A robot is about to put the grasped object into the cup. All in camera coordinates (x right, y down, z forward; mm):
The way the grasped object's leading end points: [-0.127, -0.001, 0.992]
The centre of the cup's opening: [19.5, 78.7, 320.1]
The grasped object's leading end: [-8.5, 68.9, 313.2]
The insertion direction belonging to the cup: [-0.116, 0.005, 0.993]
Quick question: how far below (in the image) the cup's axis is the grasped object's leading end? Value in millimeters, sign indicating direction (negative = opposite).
-9.8

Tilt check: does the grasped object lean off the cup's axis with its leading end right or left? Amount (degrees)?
0.6° left

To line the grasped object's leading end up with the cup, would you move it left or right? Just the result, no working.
right

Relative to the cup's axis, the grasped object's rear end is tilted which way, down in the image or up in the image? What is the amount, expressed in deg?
0.3° down
